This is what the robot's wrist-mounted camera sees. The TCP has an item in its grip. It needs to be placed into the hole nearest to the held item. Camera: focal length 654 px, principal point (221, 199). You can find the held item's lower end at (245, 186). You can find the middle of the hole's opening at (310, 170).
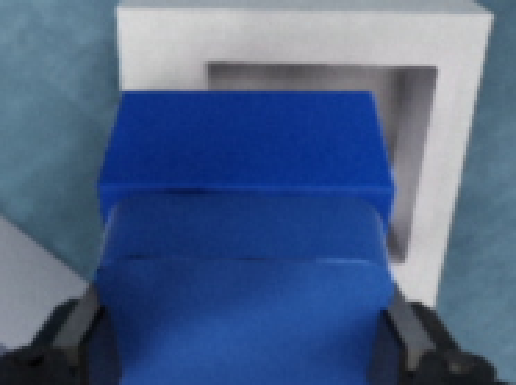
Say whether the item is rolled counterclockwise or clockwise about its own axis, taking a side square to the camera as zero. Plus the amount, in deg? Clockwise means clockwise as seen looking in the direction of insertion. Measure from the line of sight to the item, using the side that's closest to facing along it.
counterclockwise, 1°
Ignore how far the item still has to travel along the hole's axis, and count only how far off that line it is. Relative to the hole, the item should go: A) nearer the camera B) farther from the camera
B
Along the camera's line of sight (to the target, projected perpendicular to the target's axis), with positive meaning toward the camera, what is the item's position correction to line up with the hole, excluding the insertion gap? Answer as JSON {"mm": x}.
{"mm": -2.5}
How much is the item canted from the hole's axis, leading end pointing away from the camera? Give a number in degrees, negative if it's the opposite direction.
-13
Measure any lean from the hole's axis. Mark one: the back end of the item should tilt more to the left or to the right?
right
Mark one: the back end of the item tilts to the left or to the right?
left
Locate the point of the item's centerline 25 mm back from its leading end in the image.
(244, 248)
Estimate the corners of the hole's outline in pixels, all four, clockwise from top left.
(201, 61), (439, 66), (405, 264), (202, 258)
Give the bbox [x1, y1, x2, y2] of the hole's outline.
[201, 61, 439, 264]
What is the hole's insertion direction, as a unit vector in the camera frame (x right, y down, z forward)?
[0.04, -0.47, 0.88]
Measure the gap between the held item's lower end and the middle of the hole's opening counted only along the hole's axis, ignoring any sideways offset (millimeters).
11.6 mm
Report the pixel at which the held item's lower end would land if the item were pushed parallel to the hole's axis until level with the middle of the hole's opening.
(245, 169)
